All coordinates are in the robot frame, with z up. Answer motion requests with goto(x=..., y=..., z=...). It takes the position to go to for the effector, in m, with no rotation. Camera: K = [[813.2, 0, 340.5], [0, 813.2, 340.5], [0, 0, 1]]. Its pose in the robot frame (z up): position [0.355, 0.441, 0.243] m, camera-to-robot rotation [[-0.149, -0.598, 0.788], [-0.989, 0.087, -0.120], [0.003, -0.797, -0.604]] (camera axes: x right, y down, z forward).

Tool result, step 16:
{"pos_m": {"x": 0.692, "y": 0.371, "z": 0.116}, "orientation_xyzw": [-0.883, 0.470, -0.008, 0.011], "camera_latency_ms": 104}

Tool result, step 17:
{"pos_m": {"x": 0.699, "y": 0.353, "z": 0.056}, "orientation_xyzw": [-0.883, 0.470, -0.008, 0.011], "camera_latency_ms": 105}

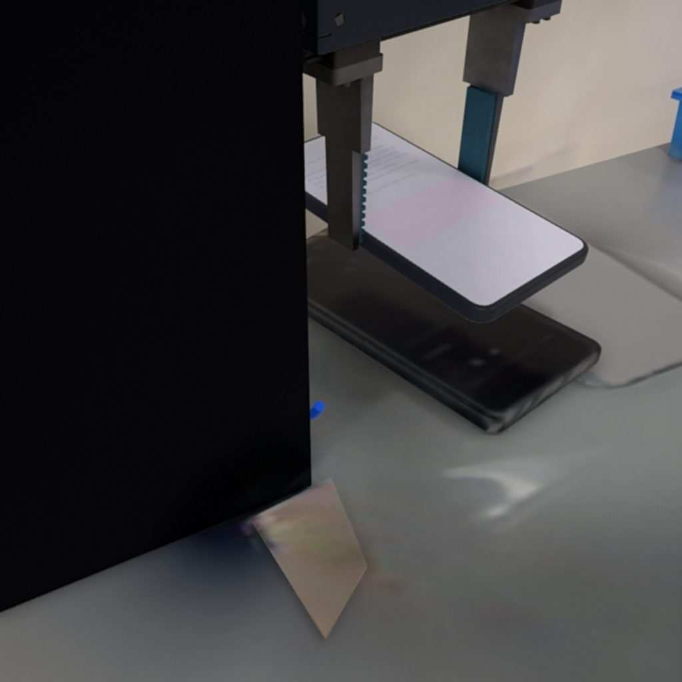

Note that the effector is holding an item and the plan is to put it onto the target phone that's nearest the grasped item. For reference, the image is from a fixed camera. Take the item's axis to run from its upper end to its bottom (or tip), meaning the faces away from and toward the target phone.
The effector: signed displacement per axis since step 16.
{"x": 0.007, "y": -0.018, "z": -0.060}

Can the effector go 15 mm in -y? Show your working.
Now at {"x": 0.699, "y": 0.353, "z": 0.056}
Move by {"x": 0.000, "y": -0.015, "z": 0.000}
x: 0.699 + 0.000 = 0.699
y: 0.353 - 0.015 = 0.338
z: 0.056 + 0.000 = 0.056
So: goto(x=0.699, y=0.338, z=0.056)
